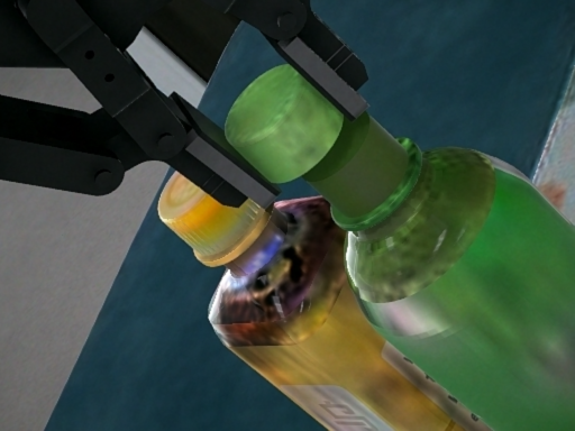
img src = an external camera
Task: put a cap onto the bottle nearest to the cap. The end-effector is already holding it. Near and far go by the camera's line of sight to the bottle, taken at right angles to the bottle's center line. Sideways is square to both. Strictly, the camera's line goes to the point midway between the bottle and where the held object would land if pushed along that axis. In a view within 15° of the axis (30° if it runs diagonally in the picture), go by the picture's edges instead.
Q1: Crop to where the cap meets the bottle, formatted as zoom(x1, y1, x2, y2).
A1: zoom(230, 60, 400, 230)
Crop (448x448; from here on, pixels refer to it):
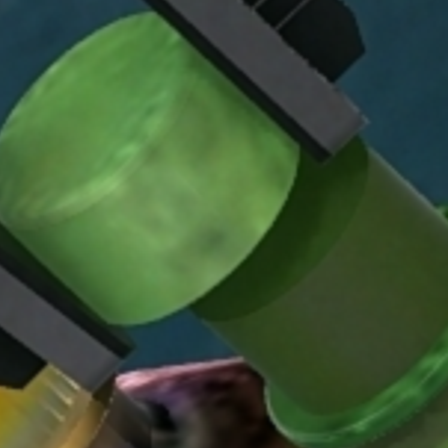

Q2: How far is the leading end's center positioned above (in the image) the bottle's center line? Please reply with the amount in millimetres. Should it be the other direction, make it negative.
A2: -5.5

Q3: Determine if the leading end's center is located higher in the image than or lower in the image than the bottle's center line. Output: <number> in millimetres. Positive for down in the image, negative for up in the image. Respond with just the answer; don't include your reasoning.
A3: 5.5

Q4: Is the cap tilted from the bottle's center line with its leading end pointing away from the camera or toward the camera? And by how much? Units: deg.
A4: 1° away

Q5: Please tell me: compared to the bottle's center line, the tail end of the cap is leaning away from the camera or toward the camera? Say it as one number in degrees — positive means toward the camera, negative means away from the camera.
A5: 1

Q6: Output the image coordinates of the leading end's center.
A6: (191, 217)

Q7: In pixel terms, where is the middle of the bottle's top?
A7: (275, 224)

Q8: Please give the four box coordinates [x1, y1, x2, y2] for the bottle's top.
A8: [184, 128, 368, 322]

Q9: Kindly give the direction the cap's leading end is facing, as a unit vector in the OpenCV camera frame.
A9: [0.63, 0.59, 0.50]

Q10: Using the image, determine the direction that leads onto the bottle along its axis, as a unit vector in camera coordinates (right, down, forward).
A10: [0.66, 0.58, 0.48]

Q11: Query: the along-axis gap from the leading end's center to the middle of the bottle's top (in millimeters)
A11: 8.2

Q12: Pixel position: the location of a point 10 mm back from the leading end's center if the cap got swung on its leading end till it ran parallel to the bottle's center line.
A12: (129, 160)

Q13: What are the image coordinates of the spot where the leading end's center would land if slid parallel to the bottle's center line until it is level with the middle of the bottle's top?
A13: (241, 263)
